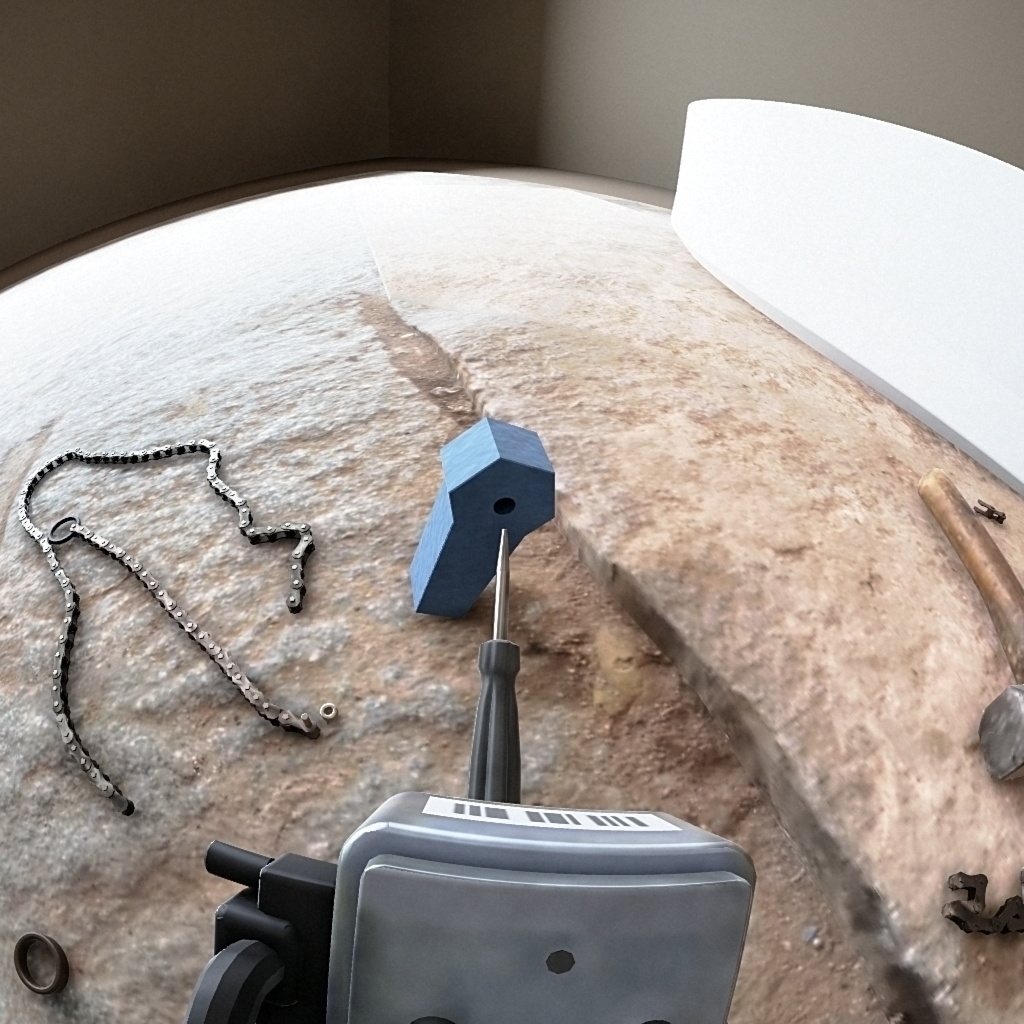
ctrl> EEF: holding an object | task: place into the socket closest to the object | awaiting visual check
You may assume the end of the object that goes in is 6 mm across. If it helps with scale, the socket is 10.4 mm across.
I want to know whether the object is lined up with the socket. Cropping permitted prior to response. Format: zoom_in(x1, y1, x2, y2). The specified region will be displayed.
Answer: zoom_in(460, 490, 580, 610)
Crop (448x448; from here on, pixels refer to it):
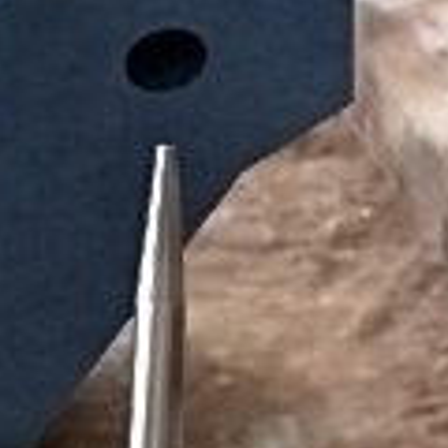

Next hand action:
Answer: Tilt the object's rear end 17 deg right and 15 deg to the near side, pivoting on its leading end. Move the object 3.0 mm right. Then push it straight in.
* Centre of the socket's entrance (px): [166, 60]
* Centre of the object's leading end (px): [167, 149]
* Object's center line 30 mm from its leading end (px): [157, 388]
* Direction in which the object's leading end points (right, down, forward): [0.03, -0.87, 0.49]
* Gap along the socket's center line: 13.6 mm
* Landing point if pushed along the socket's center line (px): [144, 72]
